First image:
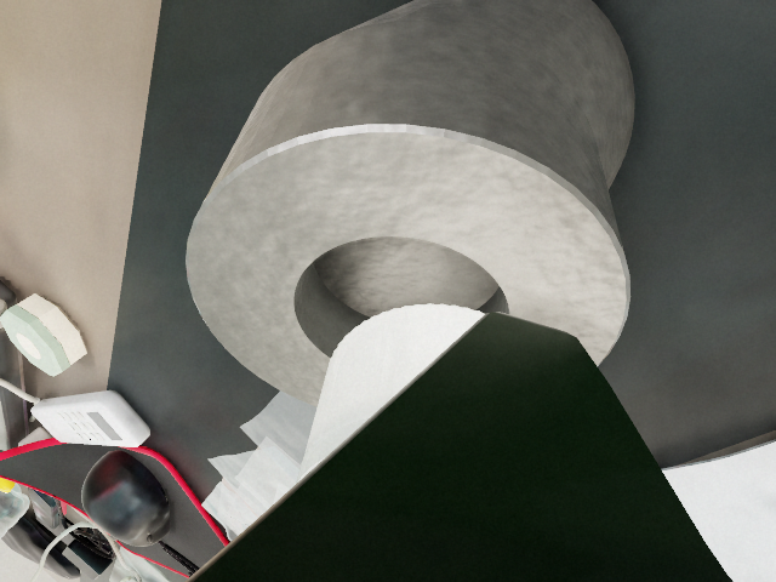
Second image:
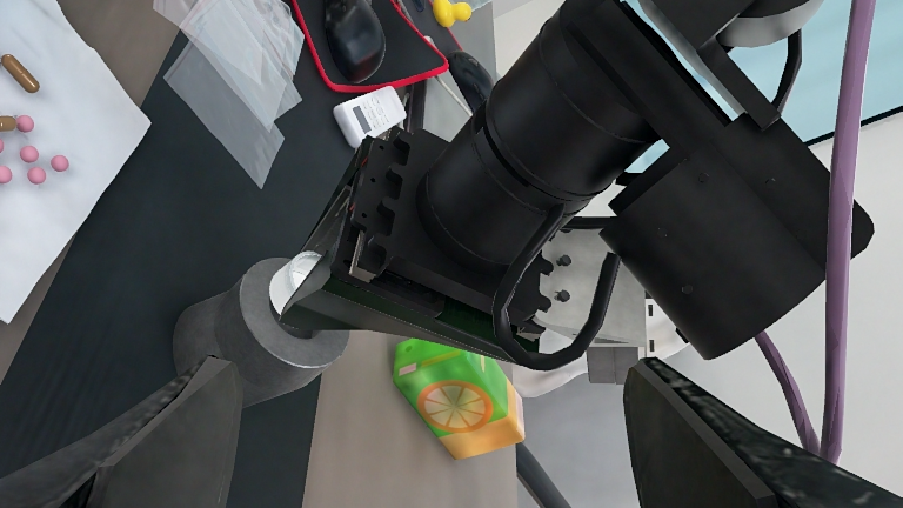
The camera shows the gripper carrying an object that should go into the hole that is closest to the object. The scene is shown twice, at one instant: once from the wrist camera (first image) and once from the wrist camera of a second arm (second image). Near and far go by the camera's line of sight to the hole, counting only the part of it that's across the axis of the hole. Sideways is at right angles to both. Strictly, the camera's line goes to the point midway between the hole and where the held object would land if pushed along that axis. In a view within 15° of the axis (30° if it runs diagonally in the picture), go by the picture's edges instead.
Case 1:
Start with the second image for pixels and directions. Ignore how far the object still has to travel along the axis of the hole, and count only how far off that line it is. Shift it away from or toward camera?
Away
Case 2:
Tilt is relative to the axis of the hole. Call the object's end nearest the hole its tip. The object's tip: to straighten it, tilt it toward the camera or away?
Toward, by 4.4°.
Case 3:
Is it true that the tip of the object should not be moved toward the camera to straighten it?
No
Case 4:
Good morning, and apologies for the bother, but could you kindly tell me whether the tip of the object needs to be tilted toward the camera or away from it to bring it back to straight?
Toward
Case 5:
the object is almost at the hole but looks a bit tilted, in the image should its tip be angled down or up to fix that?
its tip should be angled down.
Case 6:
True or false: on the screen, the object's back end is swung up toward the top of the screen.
False
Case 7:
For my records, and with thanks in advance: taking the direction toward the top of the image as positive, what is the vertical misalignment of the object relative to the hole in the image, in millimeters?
+6 mm
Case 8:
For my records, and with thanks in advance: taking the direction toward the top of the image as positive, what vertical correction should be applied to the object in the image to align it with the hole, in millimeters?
-6 mm
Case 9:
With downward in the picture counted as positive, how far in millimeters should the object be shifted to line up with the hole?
+6 mm
